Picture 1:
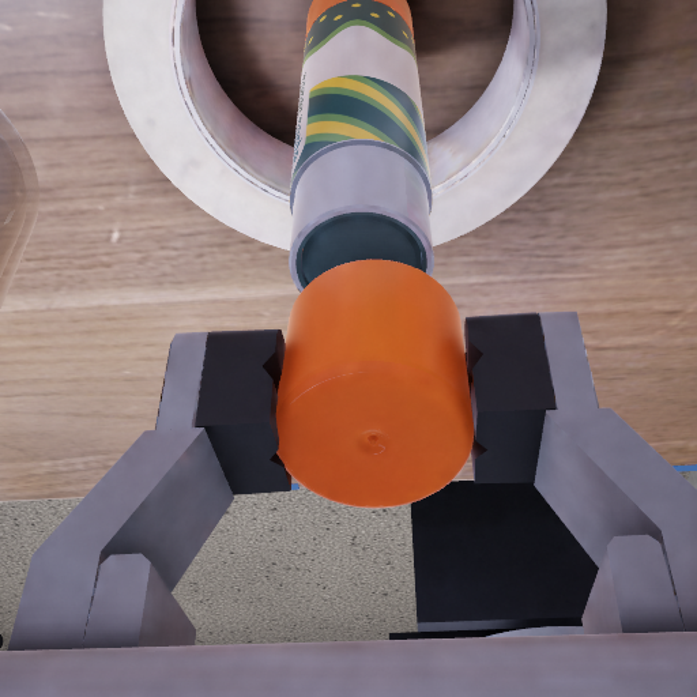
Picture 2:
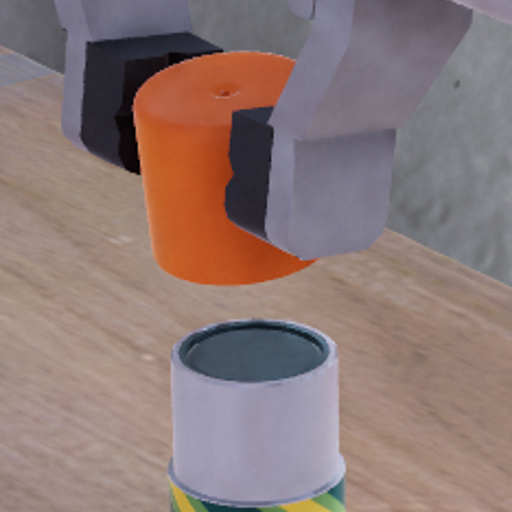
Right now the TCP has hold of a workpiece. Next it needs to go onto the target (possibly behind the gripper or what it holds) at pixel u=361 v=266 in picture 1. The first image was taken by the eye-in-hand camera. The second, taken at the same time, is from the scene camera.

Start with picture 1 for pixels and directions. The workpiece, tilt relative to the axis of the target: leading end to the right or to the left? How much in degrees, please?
Right, 1°

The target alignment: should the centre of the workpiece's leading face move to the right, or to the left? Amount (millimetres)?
Left, 2 mm

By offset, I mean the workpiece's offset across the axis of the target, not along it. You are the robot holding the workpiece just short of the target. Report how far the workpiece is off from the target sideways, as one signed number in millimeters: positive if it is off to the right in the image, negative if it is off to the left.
+2 mm

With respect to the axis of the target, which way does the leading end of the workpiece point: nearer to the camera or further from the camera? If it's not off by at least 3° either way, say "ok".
Further

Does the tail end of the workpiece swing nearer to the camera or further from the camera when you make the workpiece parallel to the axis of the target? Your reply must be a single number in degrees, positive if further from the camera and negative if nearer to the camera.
7
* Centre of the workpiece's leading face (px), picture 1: [374, 333]
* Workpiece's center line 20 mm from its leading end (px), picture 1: [373, 421]
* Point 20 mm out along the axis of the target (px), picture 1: [362, 349]
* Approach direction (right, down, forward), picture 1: [0.01, -0.70, 0.72]
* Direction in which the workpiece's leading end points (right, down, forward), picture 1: [0.03, -0.60, 0.80]
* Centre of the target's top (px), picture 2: [253, 350]
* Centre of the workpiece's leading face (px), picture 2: [244, 241]
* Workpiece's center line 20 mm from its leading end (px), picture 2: [228, 116]
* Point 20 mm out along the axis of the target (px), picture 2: [251, 223]
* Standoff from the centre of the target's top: 17 mm
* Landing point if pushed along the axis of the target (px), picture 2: [246, 346]
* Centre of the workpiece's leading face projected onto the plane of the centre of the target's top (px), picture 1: [372, 266]
